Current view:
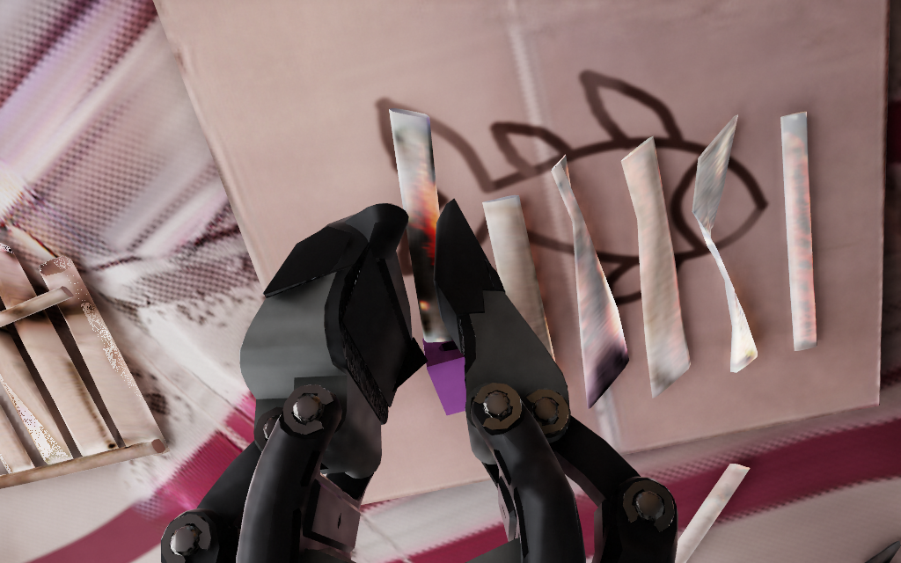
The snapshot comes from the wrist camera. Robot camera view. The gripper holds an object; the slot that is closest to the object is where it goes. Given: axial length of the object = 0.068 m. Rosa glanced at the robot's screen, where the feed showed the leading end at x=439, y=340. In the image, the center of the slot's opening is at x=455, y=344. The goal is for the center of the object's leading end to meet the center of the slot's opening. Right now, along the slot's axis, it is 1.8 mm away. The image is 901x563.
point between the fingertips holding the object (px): x=424, y=222
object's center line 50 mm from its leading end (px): x=420, y=182
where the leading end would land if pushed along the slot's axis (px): x=440, y=344
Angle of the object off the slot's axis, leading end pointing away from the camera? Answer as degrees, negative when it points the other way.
-3
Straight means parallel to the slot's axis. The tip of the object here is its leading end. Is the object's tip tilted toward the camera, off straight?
Yes.
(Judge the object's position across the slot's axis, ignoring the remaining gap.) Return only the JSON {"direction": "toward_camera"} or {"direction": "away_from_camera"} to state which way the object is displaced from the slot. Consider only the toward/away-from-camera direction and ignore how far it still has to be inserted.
{"direction": "away_from_camera"}
